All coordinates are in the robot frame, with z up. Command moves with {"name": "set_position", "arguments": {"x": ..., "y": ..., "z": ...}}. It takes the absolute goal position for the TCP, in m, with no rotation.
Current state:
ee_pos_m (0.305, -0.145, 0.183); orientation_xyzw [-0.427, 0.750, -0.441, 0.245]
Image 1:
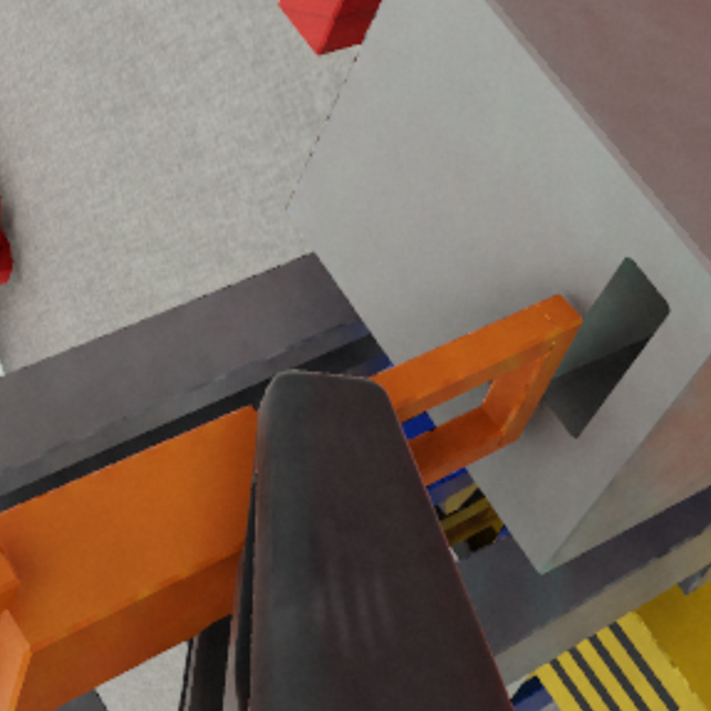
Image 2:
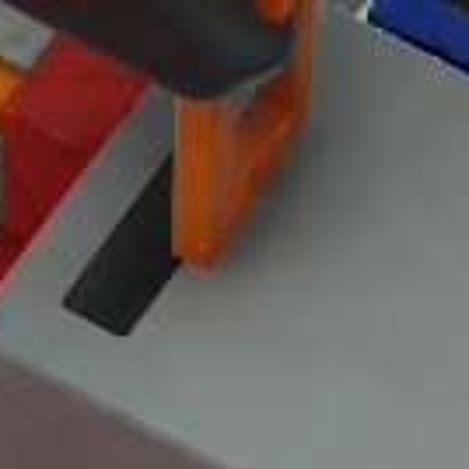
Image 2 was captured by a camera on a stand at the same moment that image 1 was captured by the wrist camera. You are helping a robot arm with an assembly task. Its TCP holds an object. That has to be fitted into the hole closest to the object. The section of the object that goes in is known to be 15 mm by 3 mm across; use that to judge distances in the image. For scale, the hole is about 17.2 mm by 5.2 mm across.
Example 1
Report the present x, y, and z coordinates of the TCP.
(0.305, -0.145, 0.183)
